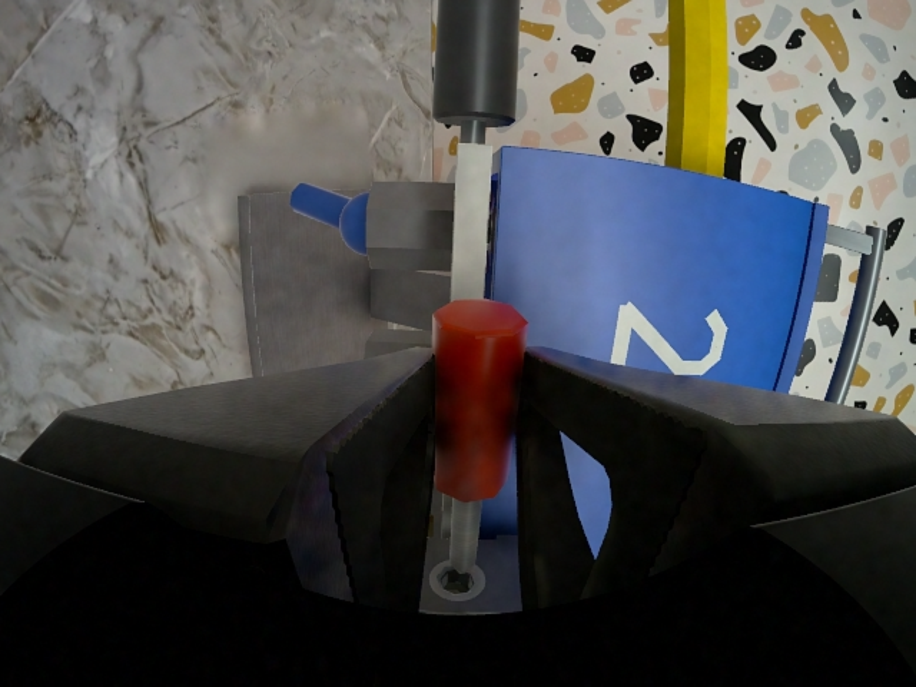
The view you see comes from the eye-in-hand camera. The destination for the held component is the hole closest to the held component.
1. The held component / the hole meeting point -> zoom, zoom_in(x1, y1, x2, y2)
zoom_in(380, 490, 530, 640)
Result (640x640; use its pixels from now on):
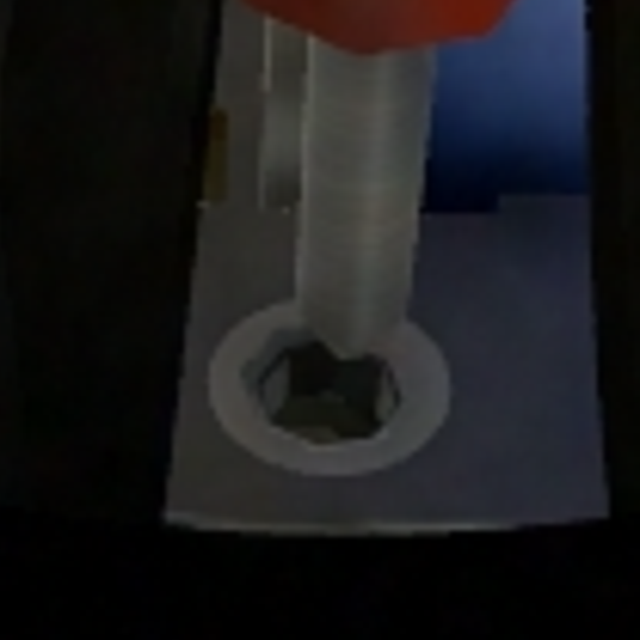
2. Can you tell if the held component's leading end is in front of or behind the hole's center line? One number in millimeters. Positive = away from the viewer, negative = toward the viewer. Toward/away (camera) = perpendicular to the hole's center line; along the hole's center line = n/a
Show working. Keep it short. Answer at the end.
Leading end at (348, 342), hole at (329, 383)
Gap along the axis ≈ 4.6 mm
Pushed straight in, it lands at (345, 385)
Its miss has a component of 1.0 px toward the viewer
Scale that way ≈ 11.12 px/mm
Offset = 1.0 / 11.12 = 0.1 mm
=> -0.1
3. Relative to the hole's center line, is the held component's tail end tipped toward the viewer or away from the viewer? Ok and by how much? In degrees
6° toward
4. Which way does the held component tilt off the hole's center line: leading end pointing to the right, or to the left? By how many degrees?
0°
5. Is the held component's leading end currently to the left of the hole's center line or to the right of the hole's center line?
right
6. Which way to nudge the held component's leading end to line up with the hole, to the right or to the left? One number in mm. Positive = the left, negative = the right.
1.0
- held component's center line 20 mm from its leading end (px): (364, 152)
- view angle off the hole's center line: 39°
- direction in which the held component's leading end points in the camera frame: [-0.04, 0.90, 0.44]
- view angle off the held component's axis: 35°
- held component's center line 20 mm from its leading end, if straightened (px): (366, 128)
